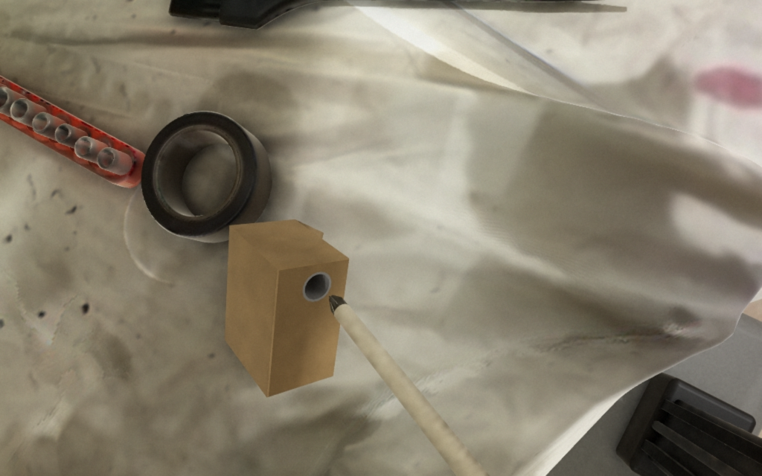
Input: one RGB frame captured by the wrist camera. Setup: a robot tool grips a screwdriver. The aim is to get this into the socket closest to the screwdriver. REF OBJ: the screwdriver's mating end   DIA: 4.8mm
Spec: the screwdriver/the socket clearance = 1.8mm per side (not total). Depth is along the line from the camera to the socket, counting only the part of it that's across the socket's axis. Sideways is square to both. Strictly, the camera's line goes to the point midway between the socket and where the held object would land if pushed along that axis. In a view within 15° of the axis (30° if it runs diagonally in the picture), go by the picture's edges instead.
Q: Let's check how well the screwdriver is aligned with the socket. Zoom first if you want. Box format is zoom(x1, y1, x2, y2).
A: zoom(230, 190, 430, 390)
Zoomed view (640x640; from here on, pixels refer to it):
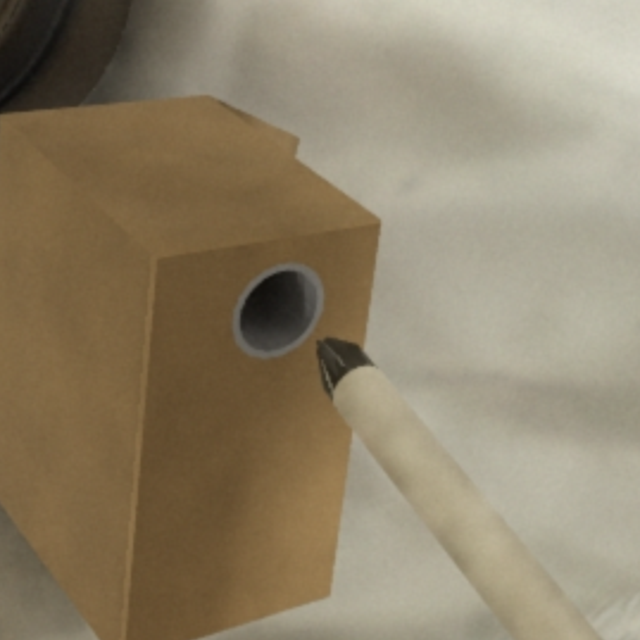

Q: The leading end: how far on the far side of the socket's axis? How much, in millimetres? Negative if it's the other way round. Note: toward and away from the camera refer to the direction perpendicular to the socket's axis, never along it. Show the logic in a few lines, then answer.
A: Leading end at [322, 343], socket at [279, 311]
Gap along the axis ≈ 13.2 mm
Pushed straight in, it lands at [246, 278]
Its miss has a component of 45.8 px towards the camera
Scale that way ≈ 8.15 px/mm
Offset = 45.8 / 8.15 = 5.6 mm
Final answer: -5.6

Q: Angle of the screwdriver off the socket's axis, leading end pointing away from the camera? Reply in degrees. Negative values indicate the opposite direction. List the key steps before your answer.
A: If it were straight, the screwdriver would be seen about 44° from end-on
It's seen about 44° from end-on
Its tail end leans 44 - 44 = 0°
Final answer: 0

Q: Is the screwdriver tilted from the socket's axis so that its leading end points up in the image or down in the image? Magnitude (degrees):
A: Up, 7°

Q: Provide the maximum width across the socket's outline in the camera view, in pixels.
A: 90 px

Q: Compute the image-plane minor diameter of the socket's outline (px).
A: 66 px

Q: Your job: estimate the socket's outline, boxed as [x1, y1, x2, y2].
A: [239, 270, 317, 351]

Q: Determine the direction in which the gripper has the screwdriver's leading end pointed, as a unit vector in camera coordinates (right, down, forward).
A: [-0.51, -0.46, 0.73]

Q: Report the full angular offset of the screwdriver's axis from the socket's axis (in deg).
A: 7°
